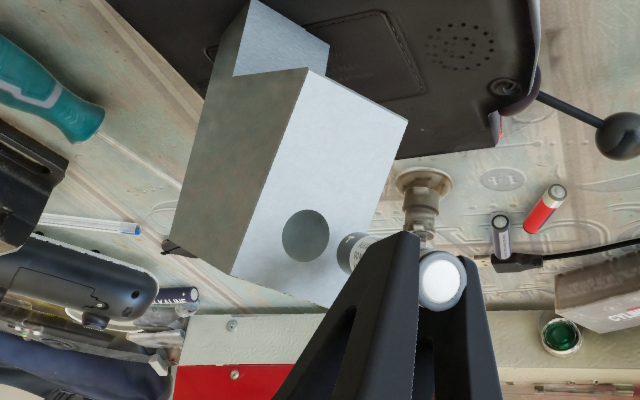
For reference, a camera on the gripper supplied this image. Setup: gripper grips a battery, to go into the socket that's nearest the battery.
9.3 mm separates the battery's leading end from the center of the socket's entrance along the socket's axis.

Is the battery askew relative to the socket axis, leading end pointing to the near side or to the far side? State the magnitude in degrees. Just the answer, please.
12.7 degrees to the far side
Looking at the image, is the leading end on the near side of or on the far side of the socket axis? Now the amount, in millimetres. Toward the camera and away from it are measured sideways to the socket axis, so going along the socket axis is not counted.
8.6 mm to the far side
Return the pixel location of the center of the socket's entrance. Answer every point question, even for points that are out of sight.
(306, 235)
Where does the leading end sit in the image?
(355, 253)
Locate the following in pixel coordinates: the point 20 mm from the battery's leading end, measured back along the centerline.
(387, 264)
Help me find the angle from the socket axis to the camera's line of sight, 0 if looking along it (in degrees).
28.3
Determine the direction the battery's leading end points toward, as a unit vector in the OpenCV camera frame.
[-0.28, -0.03, 0.96]
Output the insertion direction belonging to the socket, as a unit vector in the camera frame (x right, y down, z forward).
[-0.46, -0.11, 0.88]
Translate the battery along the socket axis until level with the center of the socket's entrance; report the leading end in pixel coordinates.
(335, 246)
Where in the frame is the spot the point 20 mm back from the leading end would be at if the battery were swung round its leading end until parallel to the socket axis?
(405, 271)
